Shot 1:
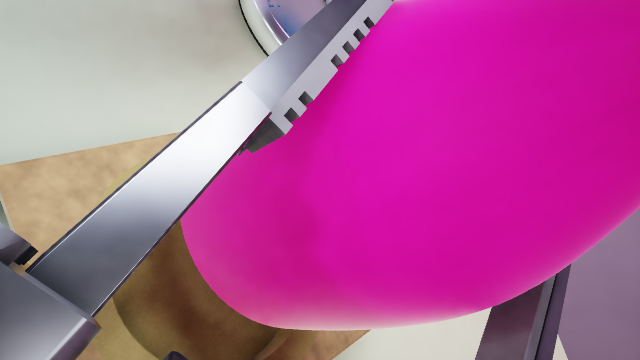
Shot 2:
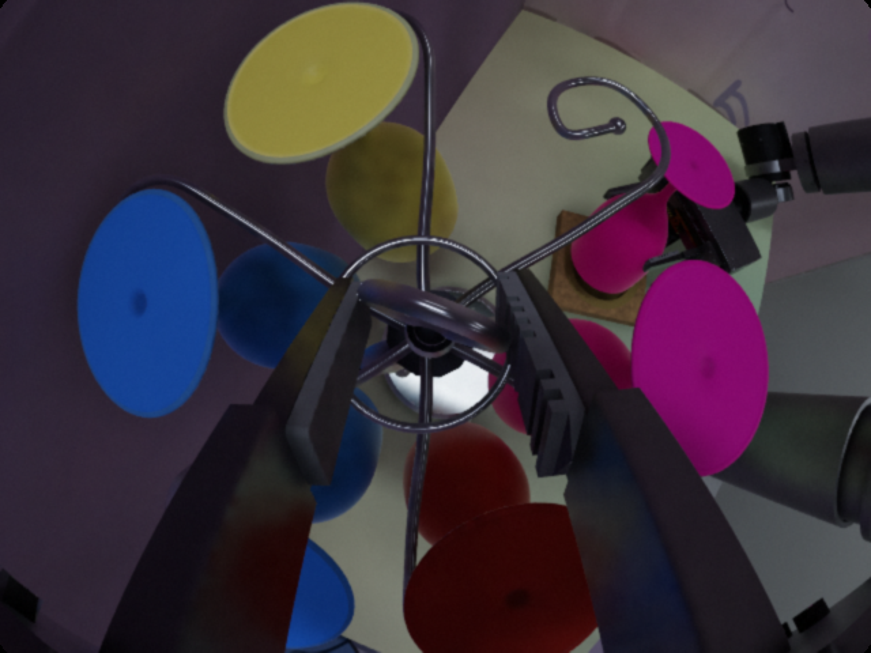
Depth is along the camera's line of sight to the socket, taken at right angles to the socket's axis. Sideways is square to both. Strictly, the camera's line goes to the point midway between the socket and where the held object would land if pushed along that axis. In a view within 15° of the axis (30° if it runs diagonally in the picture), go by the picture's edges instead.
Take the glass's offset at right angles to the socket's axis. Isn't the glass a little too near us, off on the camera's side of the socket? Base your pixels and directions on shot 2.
Yes

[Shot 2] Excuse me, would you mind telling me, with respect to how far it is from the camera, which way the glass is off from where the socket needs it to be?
Too near the camera

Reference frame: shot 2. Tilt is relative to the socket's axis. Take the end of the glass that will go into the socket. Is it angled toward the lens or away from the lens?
Toward the lens

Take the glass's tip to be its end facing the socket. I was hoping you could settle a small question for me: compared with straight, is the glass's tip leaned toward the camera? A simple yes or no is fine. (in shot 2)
Yes

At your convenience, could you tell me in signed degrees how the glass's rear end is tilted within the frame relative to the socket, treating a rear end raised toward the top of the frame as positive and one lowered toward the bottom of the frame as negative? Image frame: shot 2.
+7°

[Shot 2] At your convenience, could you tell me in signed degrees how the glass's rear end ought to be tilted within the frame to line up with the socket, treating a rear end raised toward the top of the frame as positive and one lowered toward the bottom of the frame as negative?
-7°
